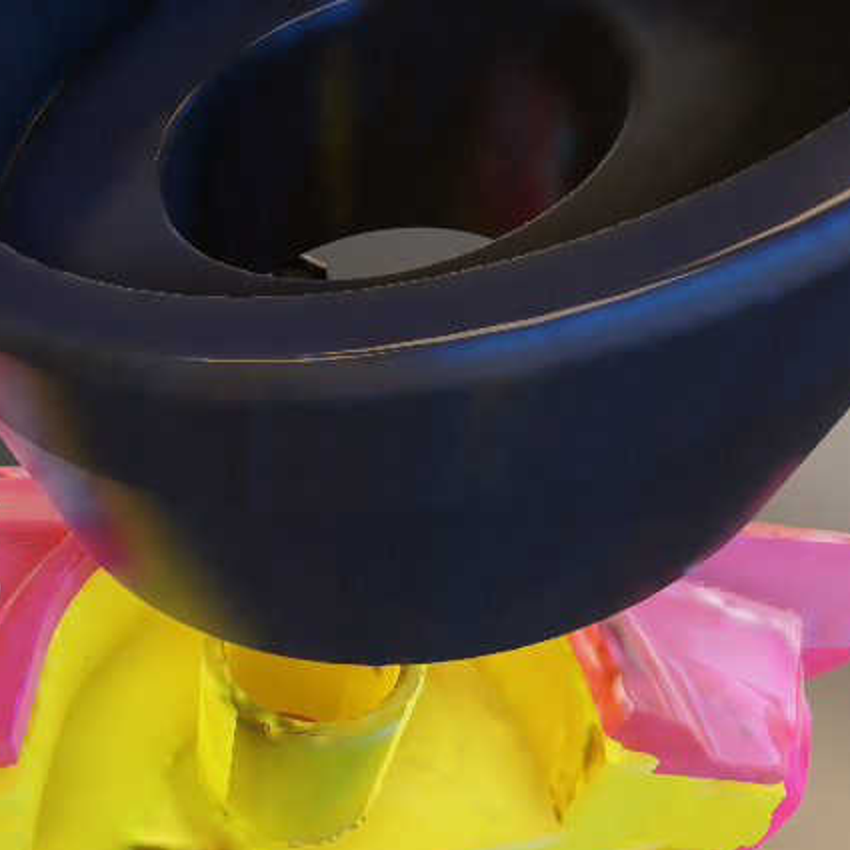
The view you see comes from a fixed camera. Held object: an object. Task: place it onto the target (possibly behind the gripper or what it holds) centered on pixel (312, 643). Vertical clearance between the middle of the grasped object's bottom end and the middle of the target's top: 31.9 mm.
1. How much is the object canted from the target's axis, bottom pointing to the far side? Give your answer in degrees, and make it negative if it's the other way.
9
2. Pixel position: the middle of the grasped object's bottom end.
(376, 352)
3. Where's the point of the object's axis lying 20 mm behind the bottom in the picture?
(372, 15)
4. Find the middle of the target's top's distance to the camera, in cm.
8.4 cm
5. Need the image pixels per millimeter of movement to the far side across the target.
8.8
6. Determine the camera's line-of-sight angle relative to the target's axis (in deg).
36 degrees
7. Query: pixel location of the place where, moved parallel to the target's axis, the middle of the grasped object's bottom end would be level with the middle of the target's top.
(313, 643)
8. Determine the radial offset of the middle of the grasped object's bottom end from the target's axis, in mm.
0.1 mm
